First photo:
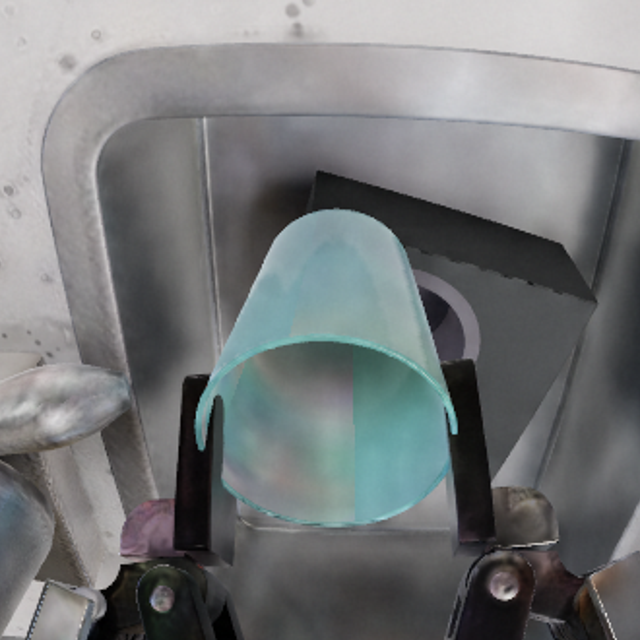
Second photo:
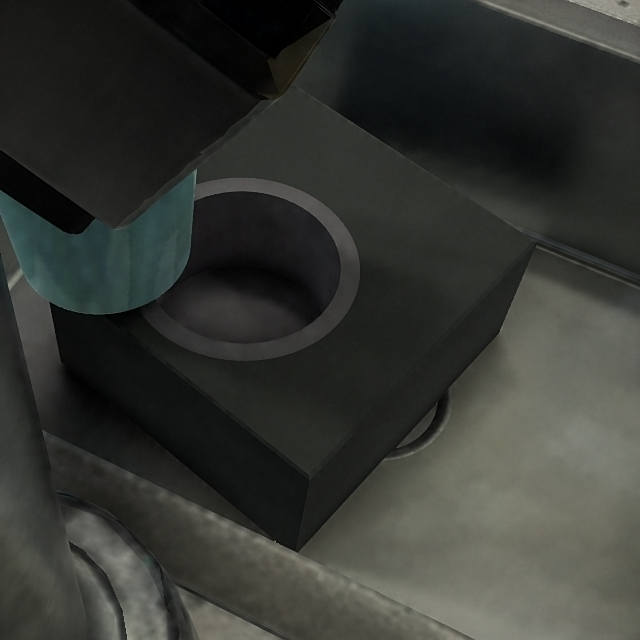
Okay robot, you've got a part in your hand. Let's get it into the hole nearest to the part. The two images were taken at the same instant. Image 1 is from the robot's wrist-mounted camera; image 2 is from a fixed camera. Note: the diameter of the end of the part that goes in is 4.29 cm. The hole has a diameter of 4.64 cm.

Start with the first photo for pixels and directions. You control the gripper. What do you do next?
Shift the part 13.6 mm to the right and 28.8 mm further from the camera. Then push it straight in.
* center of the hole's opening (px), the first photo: (388, 347)
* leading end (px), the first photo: (337, 273)
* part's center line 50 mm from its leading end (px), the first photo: (331, 388)
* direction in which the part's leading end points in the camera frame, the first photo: [0.05, -0.55, 0.84]
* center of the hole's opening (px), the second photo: (244, 263)
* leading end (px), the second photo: (106, 248)
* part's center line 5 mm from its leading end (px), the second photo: (104, 234)
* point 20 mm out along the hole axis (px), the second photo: (248, 207)
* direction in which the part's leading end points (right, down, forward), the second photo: [-0.08, 0.58, 0.81]
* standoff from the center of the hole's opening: 5.6 mm
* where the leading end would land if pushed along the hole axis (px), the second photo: (107, 264)
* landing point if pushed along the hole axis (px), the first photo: (337, 264)
